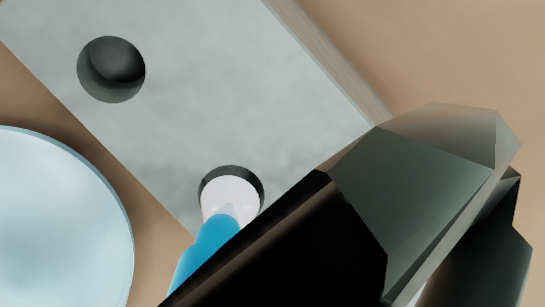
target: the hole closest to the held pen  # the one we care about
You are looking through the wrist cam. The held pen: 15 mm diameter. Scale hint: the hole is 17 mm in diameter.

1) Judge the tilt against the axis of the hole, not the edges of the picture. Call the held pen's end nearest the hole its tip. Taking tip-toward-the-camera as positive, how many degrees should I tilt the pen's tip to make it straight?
-4 degrees

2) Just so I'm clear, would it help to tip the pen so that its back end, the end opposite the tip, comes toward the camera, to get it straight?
Yes

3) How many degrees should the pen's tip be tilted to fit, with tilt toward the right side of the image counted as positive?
-4°

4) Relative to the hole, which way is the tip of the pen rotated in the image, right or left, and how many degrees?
Right, 4 degrees

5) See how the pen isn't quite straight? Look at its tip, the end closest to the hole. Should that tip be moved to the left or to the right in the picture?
Left
